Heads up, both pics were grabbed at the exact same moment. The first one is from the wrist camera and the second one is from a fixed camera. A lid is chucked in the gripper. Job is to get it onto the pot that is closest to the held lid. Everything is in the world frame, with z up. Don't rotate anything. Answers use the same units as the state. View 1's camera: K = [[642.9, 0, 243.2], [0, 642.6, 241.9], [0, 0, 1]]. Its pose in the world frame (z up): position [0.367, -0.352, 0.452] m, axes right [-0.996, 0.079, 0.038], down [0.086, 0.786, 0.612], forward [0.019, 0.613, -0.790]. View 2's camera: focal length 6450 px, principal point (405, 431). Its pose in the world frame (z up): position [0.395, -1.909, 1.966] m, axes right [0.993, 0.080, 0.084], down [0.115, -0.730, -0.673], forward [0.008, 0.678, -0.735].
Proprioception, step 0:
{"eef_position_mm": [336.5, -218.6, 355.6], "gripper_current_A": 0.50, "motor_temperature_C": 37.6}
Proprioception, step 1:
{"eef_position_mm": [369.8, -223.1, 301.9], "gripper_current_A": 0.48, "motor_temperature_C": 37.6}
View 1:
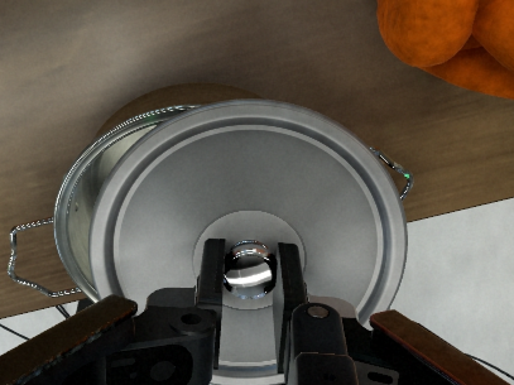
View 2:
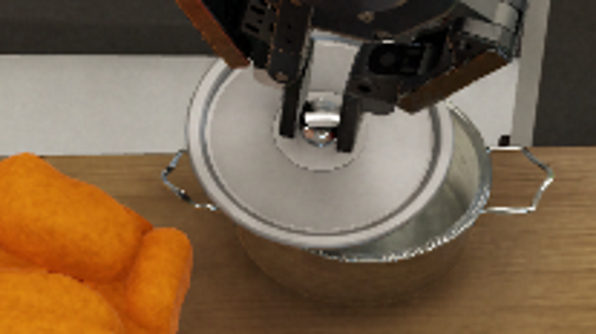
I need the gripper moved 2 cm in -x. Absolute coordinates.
[349.8, -223.1, 301.9]

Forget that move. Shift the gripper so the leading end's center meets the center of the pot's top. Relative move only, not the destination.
[16.3, 7.9, -16.2]
